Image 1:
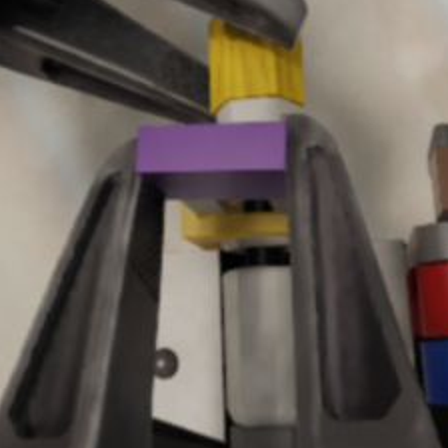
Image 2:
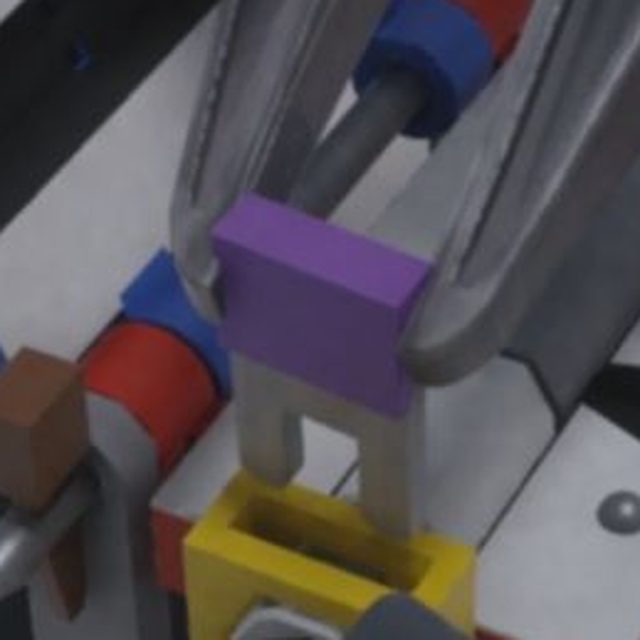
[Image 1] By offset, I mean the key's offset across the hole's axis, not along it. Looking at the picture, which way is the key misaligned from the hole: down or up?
Down
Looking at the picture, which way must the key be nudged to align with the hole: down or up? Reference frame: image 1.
Up
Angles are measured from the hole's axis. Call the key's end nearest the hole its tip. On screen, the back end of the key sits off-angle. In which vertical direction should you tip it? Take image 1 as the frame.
Down
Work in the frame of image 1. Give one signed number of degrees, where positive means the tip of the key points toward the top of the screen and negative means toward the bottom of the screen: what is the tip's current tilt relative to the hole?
-4
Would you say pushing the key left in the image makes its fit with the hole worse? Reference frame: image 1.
No
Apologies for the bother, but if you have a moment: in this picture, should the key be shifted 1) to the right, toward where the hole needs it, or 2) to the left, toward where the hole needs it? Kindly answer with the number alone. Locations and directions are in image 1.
2
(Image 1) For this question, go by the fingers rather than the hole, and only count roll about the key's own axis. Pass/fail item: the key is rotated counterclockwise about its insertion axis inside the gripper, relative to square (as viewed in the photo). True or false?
False
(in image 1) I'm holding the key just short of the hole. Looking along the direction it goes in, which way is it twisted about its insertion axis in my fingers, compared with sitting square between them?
Clockwise
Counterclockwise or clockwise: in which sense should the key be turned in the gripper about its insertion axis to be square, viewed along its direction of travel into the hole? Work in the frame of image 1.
Counterclockwise
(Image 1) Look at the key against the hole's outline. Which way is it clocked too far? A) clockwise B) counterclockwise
A
